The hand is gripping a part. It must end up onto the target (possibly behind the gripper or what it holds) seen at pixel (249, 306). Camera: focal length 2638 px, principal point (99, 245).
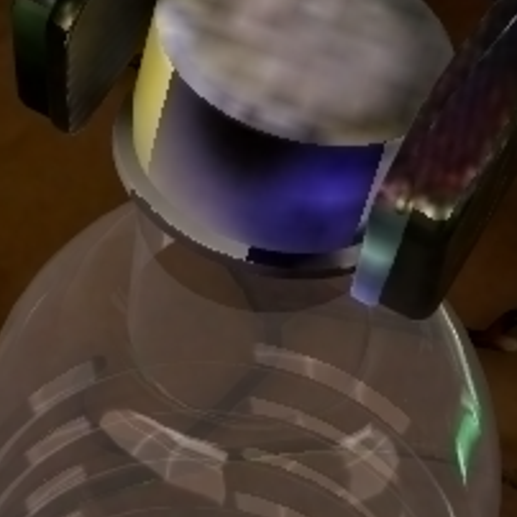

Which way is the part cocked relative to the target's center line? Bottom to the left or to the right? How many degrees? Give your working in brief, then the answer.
Bottom at (268, 167)
10 mm back along its center line: (291, 94)
If it were straight, that would be at (278, 101)
The difference has a component of 12.1 px to the right
At about 10.28 px/mm, that's 12.1 / 10.28 = 1.2 mm
Its tail end leans asin(1.2 / 10) = 7° that way, so its bottom points to the left
Final answer: Left, 7°

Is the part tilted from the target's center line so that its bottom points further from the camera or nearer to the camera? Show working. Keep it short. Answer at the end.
If it were straight, the part would be seen about 40° from end-on
It's seen about 48° from end-on
Its tail end leans 48 - 40 = 8° further from the camera, so its bottom points nearer to the camera
Final answer: Nearer

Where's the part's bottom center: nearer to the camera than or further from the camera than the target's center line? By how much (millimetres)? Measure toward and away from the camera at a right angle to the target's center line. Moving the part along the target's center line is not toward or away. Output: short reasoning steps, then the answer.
Bottom at (268, 167), target at (249, 306)
Gap along the axis ≈ 18.0 mm
Pushed straight on, it lands at (252, 277)
Its miss has a component of 29.4 px further from the camera
Scale that way ≈ 7.52 px/mm
Offset = 29.4 / 7.52 = 3.9 mm
Final answer: Further, 3.9 mm
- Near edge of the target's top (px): (227, 451)
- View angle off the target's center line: 37°
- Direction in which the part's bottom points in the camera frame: [-0.18, 0.69, 0.70]
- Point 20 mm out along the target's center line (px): (267, 184)
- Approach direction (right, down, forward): [-0.05, 0.62, 0.78]
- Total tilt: 10°
